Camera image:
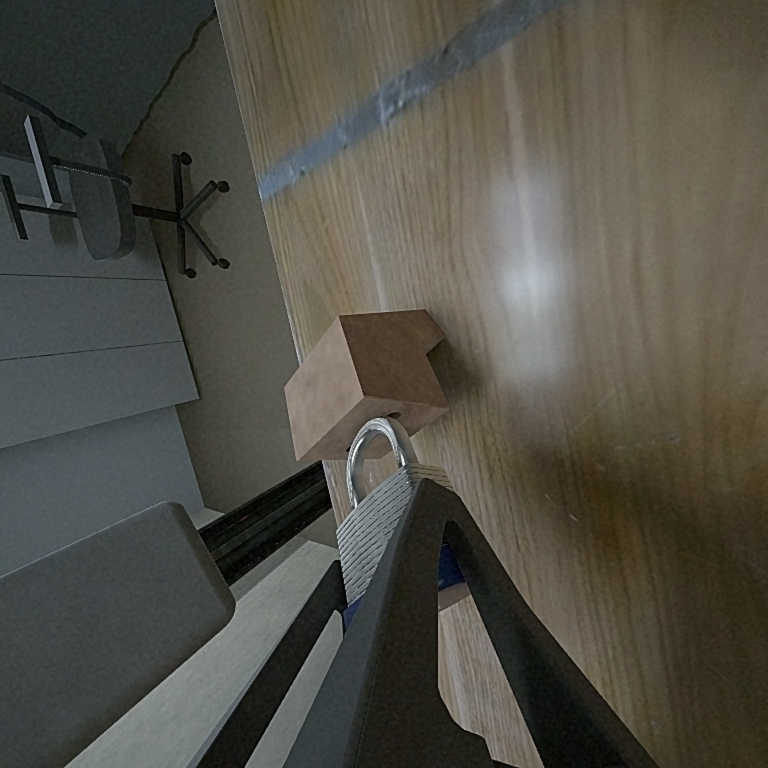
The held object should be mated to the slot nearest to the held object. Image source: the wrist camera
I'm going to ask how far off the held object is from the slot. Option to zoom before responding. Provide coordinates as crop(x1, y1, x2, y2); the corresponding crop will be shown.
crop(270, 290, 510, 530)
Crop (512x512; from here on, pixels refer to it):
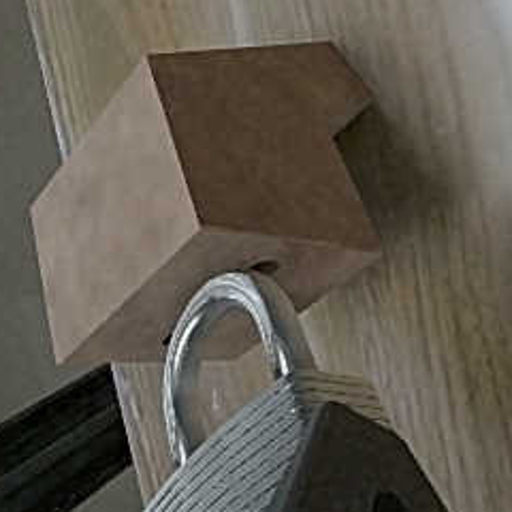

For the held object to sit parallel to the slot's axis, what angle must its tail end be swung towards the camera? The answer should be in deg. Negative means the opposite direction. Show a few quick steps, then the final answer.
If it were straight, the held object would be seen about 66° from end-on
It's seen about 53° from end-on
Its tail end leans 66 - 53 = 13° nearer to the camera, so its leading end points further from the camera
So: -13

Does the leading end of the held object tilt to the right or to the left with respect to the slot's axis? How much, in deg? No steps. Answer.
0°

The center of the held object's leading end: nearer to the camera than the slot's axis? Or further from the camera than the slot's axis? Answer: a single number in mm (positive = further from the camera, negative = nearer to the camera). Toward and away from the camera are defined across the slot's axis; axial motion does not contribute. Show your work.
Leading end at [204, 291], slot at [217, 306]
Gap along the axis ≈ 2.1 mm
Pushed straight in, it lands at [201, 283]
Its miss has a component of 26.7 px nearer to the camera
Scale that way ≈ 1.73 px/mm
Offset = 26.7 / 1.73 = 15.4 mm
So: -15.4

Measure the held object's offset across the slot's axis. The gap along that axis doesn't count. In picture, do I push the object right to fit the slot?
Yes
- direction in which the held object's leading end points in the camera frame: [-0.26, -0.68, 0.68]
